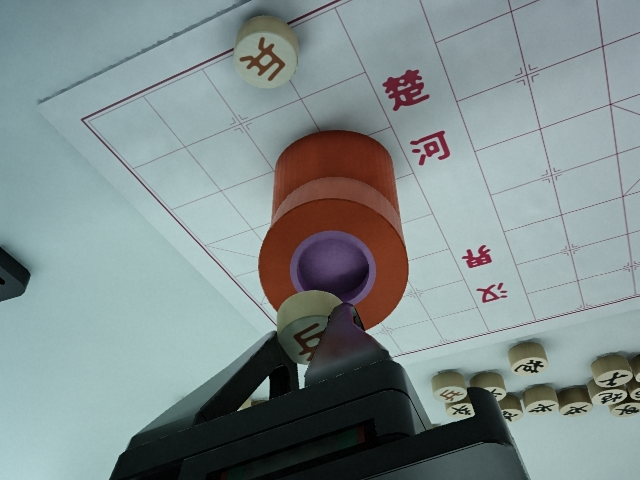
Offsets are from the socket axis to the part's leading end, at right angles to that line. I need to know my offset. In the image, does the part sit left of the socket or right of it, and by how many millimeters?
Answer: Left of it, 5.4 mm

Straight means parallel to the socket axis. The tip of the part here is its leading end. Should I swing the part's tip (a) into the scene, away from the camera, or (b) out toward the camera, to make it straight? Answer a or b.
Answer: a

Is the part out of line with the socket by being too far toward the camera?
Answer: No

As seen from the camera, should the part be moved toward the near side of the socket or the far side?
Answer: near

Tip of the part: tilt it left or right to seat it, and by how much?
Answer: Right by 11°
